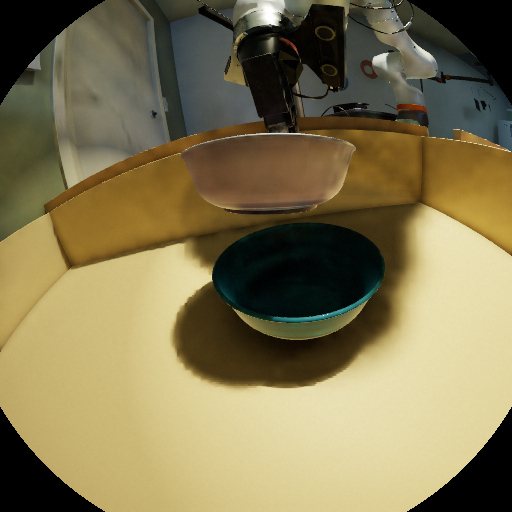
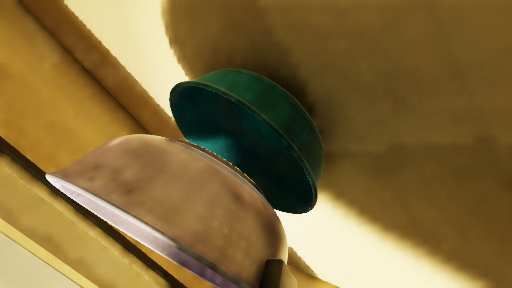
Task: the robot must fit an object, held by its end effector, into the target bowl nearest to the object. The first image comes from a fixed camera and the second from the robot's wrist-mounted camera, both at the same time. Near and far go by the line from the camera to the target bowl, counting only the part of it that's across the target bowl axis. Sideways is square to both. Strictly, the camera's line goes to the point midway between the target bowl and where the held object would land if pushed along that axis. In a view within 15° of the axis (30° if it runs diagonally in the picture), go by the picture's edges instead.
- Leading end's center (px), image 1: [270, 205]
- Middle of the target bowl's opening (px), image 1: [297, 255]
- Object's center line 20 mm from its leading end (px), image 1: [269, 177]
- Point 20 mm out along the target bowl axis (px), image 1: [295, 228]
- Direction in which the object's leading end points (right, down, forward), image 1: [0.06, 0.92, 0.40]
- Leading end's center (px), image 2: [212, 179]
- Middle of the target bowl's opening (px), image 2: [236, 155]
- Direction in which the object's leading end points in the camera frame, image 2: [0.45, -0.76, 0.47]
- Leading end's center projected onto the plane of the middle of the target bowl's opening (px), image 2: [246, 140]
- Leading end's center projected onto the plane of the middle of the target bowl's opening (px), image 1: [275, 243]
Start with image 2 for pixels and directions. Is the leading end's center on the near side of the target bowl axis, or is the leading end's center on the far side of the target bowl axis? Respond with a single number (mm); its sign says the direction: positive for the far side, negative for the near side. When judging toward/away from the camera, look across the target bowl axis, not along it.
-27.2
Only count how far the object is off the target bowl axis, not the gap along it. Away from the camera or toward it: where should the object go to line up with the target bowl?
Away from it
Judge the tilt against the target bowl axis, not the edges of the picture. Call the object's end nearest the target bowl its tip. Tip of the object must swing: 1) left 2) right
2
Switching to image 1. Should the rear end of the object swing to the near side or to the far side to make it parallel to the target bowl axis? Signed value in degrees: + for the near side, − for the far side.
+6
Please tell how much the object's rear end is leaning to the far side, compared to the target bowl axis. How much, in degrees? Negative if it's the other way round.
+6
